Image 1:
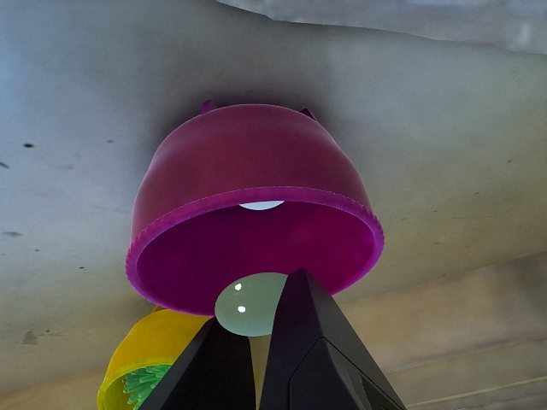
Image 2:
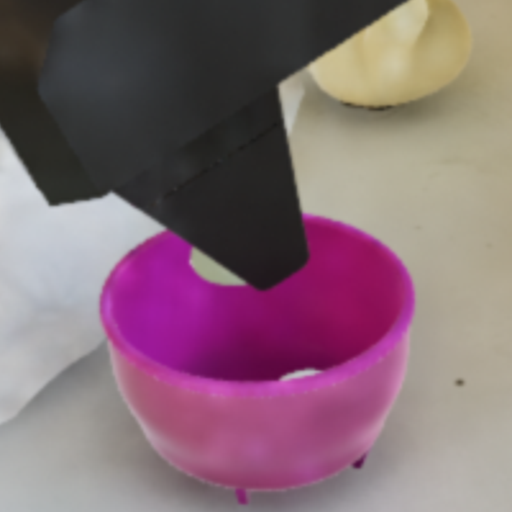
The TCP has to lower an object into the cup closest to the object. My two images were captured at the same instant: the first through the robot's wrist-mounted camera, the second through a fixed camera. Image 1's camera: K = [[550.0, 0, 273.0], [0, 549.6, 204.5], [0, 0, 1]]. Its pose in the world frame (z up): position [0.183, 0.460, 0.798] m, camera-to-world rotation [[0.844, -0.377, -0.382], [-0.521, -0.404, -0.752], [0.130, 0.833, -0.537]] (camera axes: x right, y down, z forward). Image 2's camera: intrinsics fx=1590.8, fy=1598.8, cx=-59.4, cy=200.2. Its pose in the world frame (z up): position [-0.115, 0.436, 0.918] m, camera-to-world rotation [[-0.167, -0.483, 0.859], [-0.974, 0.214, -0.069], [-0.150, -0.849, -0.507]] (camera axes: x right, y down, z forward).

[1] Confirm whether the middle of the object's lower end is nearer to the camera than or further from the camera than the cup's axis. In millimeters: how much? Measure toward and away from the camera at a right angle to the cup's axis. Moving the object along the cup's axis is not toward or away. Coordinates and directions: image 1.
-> nearer, 0.7 mm
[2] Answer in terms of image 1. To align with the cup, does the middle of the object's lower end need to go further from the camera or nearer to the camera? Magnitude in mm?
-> further, 0.7 mm
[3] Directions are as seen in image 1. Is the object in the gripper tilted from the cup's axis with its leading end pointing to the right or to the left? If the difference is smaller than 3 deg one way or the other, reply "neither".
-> left
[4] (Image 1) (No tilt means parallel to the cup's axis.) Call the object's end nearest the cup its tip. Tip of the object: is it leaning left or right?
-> Left.
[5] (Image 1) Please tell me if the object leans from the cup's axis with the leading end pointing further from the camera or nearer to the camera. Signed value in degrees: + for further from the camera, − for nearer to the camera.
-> 8
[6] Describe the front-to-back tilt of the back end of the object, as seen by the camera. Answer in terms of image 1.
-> Leaning toward the camera
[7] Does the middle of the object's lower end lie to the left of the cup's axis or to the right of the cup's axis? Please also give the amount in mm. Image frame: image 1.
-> left, 0.6 mm
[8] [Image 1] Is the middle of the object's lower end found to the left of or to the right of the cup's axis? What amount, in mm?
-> left, 0.6 mm
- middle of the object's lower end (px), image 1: (258, 293)
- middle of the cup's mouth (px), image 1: (258, 268)
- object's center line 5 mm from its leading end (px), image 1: (262, 312)
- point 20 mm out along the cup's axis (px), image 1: (269, 353)
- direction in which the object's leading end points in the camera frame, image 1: [-0.19, -0.74, 0.65]
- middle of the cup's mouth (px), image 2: (253, 291)
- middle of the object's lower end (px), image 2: (247, 264)
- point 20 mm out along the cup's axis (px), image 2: (248, 201)
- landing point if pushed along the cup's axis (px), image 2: (249, 292)
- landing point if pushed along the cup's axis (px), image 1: (255, 267)
